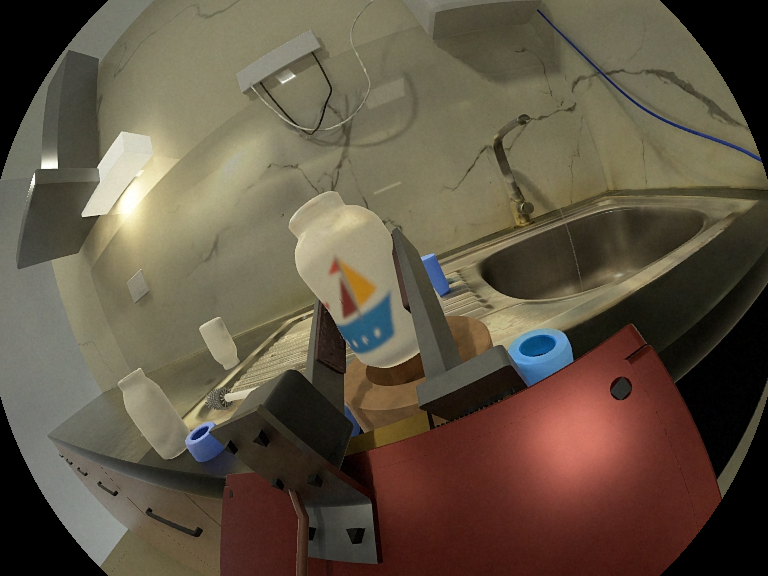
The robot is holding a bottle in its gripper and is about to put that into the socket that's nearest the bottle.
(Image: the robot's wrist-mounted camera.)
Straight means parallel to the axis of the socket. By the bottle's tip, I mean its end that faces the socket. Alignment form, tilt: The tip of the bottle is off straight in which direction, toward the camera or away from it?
The tip is off straight by 5° toward the camera.
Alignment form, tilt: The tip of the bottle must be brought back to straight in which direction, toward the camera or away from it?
The tip must be brought back 5° away from the camera.
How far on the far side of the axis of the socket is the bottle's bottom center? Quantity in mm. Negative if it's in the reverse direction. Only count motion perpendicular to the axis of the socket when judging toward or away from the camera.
-7.2
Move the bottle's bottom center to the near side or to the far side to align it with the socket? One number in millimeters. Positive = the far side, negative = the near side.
7.2
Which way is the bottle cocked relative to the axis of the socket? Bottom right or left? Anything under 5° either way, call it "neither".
right
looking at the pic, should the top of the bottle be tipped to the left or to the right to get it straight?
right
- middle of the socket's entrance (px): (411, 354)
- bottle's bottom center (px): (411, 343)
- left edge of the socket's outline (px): (365, 373)
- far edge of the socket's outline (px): (404, 336)
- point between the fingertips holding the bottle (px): (365, 270)
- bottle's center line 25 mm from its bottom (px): (385, 309)
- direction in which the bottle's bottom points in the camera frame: [0.59, 0.80, 0.12]
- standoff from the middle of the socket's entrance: 9.9 mm
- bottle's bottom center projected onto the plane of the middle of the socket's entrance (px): (417, 357)
